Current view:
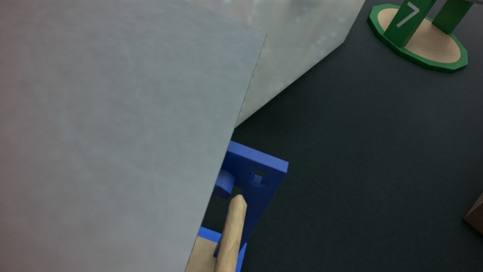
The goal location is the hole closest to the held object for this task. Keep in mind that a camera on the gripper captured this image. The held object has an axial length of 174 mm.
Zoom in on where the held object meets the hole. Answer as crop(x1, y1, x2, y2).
crop(200, 130, 320, 250)
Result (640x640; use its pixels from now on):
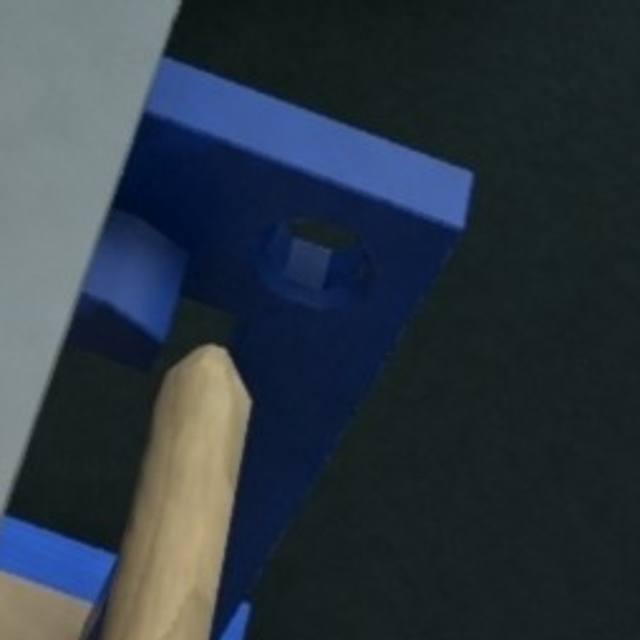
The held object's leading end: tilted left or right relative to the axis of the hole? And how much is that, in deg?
left, 3 deg
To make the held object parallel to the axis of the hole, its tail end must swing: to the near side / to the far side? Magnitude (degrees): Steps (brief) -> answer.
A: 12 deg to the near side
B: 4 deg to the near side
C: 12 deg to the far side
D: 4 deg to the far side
Leading end at (212, 358)
20 mm back along its center line: (181, 506)
If it were straight, that would be at (162, 535)
The difference has a component of 28.4 px to the near side
At about 6.68 px/mm, that's 28.4 / 6.68 = 4.3 mm
Its tail end leans asin(4.3 / 20) = 12° that way, so its leading end points to the far side
Final answer: C
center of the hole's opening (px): (316, 263)
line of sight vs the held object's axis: 40 deg
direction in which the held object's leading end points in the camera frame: [0.13, -0.51, 0.85]
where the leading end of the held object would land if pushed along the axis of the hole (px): (239, 261)
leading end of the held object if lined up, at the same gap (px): (291, 360)
